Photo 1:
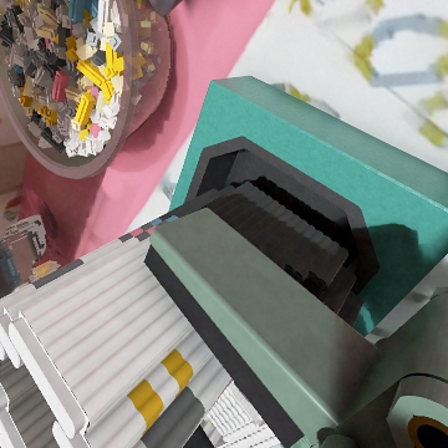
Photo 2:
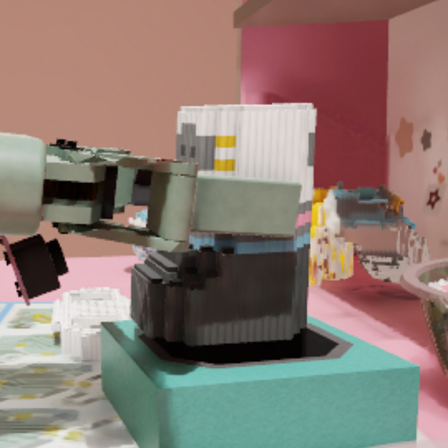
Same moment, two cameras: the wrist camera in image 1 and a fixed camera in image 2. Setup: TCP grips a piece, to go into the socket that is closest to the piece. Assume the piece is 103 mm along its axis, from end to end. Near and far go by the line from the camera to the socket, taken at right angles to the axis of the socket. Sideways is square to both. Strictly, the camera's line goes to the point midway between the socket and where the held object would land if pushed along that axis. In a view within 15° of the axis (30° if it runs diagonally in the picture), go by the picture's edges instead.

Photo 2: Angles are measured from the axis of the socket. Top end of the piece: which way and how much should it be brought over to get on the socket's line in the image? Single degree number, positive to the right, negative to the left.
-2°
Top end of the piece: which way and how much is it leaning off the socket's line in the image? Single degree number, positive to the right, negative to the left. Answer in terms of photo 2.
2°
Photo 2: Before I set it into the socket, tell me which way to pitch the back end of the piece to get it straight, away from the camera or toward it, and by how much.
Away from the camera by 3°
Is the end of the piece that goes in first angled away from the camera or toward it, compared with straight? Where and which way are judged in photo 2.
away
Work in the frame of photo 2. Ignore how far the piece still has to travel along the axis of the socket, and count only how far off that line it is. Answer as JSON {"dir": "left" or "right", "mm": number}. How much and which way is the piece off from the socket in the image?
{"dir": "left", "mm": 12.2}
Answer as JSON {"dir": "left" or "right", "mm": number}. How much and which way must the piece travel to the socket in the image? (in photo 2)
{"dir": "right", "mm": 12.2}
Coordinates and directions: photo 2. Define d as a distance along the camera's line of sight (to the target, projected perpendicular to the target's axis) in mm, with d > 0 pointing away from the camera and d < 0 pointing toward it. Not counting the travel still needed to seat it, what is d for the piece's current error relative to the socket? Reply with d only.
5.2
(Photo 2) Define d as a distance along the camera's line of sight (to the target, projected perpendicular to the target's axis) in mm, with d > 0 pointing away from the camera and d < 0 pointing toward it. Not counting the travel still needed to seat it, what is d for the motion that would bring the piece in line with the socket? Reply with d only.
-5.2
